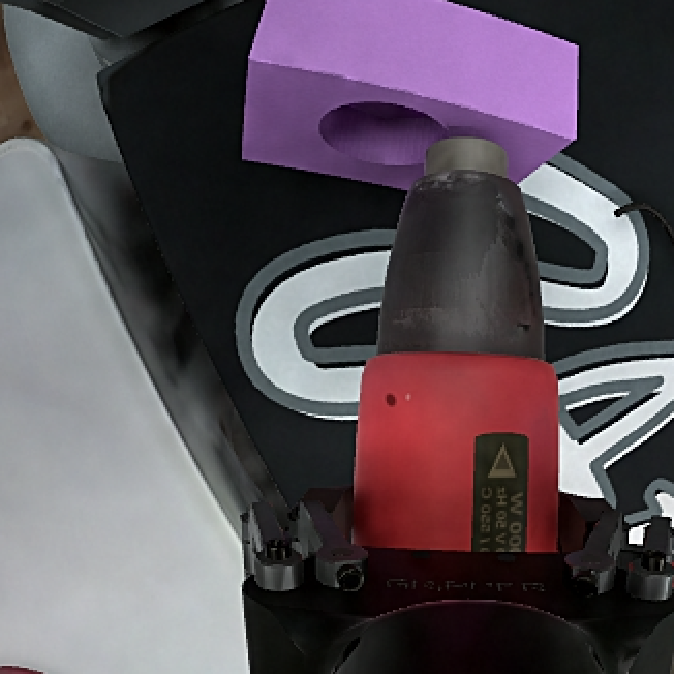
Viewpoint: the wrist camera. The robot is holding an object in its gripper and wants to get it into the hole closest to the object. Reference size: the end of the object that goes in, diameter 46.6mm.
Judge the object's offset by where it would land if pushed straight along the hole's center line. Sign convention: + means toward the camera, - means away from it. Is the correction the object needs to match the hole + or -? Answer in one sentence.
The correction is -.

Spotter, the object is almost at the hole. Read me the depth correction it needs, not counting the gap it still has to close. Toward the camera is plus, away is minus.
-3.9 mm

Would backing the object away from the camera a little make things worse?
No

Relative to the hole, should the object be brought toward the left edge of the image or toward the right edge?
It should be brought toward the left edge.

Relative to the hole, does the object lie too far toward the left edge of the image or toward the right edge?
It lies too far toward the right edge.

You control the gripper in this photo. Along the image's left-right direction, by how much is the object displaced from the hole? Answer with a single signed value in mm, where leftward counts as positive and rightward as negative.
-33.0 mm

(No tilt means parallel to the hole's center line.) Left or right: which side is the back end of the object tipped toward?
Right

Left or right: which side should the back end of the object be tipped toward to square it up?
Left

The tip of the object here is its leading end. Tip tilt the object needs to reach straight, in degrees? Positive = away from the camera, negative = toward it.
+2.3°

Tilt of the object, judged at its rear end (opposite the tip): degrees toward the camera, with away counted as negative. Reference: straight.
-2.3°
